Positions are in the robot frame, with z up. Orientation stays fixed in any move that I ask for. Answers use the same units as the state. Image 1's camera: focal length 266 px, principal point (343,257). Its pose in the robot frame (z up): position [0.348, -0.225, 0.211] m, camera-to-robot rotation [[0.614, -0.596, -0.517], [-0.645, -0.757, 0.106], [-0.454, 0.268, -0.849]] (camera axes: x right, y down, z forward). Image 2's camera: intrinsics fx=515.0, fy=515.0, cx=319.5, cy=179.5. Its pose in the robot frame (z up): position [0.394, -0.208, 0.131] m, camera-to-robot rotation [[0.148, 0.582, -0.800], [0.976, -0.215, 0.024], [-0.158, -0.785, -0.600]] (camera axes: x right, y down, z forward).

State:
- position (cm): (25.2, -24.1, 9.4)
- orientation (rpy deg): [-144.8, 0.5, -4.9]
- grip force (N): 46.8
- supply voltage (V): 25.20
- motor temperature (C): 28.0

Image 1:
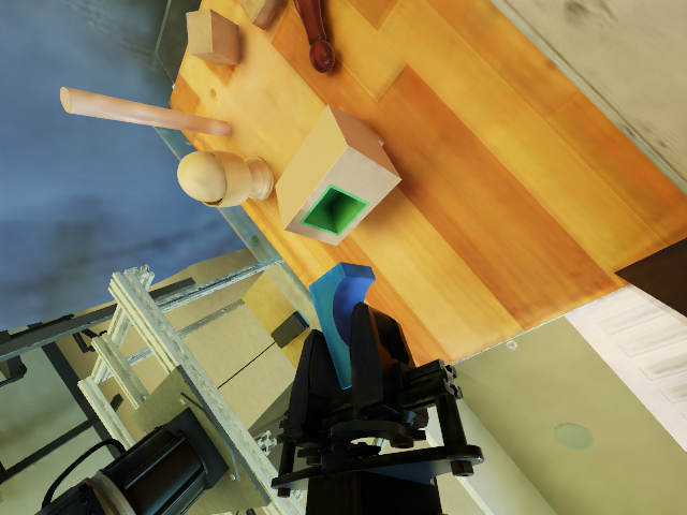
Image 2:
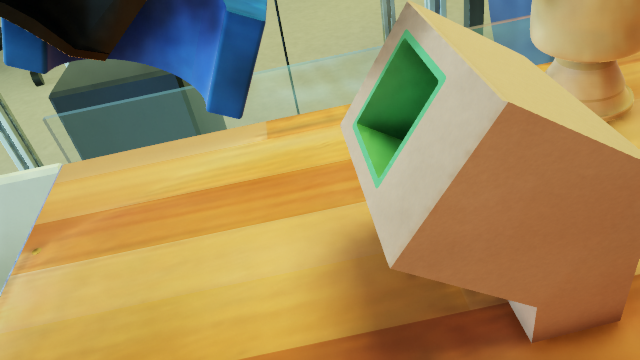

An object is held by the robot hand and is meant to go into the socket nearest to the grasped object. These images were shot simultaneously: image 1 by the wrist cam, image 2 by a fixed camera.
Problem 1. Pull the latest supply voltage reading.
25.20 V
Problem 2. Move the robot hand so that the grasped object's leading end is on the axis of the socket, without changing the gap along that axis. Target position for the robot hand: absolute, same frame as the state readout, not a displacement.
(26.9, -23.8, 9.9)
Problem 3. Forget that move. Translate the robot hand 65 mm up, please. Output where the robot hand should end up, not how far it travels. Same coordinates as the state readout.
(25.2, -24.1, 15.9)
